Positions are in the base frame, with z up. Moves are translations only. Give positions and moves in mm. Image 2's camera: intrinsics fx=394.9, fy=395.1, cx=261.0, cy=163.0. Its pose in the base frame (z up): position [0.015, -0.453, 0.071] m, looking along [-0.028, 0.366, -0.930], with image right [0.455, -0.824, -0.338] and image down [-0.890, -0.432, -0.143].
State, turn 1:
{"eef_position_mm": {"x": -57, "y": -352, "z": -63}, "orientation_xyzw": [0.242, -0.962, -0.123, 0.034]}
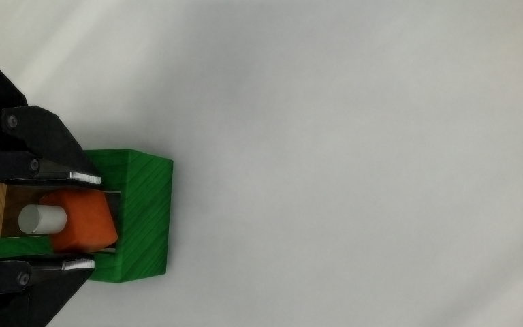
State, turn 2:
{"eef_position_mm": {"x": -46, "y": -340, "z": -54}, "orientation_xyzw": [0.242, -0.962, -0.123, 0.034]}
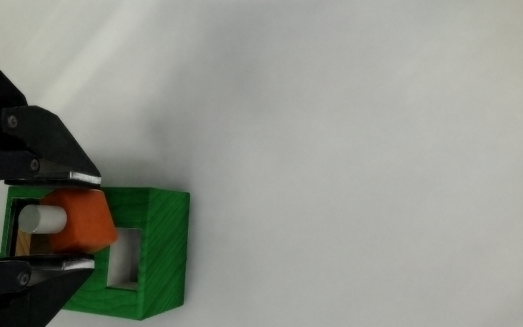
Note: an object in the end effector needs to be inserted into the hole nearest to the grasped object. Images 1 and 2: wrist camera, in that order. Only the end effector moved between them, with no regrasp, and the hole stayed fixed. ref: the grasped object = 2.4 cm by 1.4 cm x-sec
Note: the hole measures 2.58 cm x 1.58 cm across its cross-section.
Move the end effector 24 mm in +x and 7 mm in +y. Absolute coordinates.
{"x": -22, "y": -333, "z": -54}
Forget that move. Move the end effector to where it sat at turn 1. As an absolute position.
{"x": -57, "y": -352, "z": -63}
